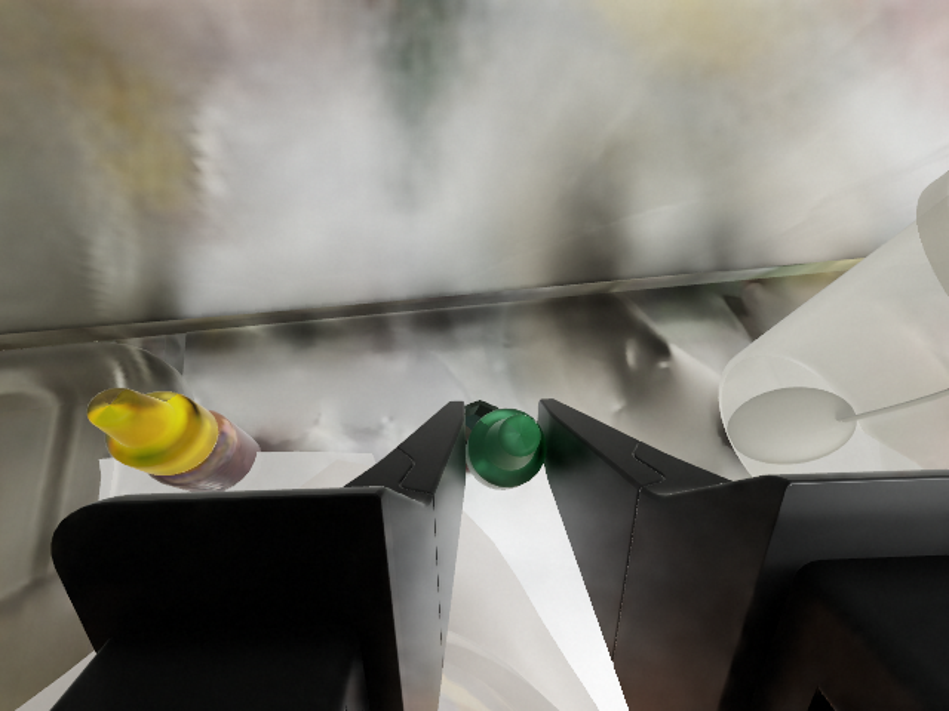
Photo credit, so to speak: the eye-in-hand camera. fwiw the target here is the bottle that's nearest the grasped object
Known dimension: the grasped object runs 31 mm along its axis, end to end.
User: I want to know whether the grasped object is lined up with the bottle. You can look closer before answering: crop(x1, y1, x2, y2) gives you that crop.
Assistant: crop(410, 370, 590, 550)
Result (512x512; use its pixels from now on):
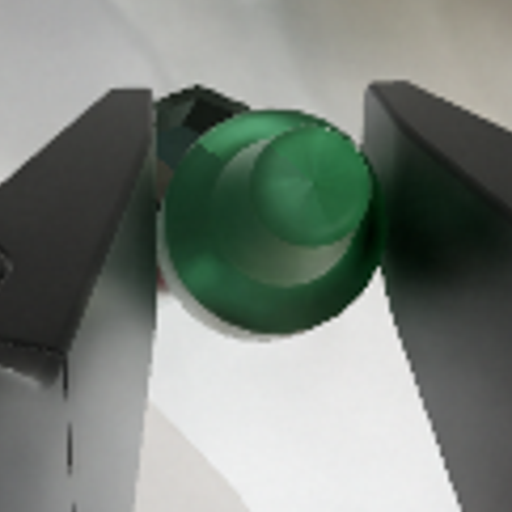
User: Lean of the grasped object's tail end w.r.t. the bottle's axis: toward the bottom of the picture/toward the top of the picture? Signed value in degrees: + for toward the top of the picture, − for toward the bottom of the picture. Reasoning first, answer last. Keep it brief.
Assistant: Bottom at (258, 234)
30 mm back along its center line: (291, 179)
If it were straight, that would be at (352, 161)
The difference has a component of 19.2 px toward the bottom of the picture
At about 13.45 px/mm, that's 19.2 / 13.45 = 1.4 mm
Its tail end leans asin(1.4 / 30) = 3° that way, so its bottom points toward the top of the picture
=> -3
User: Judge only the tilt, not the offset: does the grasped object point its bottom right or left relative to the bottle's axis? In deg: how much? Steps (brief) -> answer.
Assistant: Bottom at (258, 234)
30 mm back along its center line: (291, 179)
If it were straight, that would be at (352, 161)
The difference has a component of 60.8 px left
At about 13.12 px/mm, that's 60.8 / 13.12 = 4.6 mm
Its tail end leans asin(4.6 / 30) = 9° that way, so its bottom points right
=> right, 9°
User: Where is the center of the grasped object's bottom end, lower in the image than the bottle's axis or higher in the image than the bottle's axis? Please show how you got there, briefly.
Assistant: Bottom at (258, 234), bottle at (199, 156)
Gap along the axis ≈ 5.1 mm
Pushed straight on, it lands at (247, 243)
Its miss has a component of 85.1 px toward the bottom of the picture
Scale that way ≈ 9.66 px/mm
Offset = 85.1 / 9.66 = 8.8 mm
=> lower
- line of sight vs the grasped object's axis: 9°
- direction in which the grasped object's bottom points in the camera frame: [-0.02, 0.37, 0.93]
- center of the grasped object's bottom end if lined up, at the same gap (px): (208, 144)
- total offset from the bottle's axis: 10.1 mm
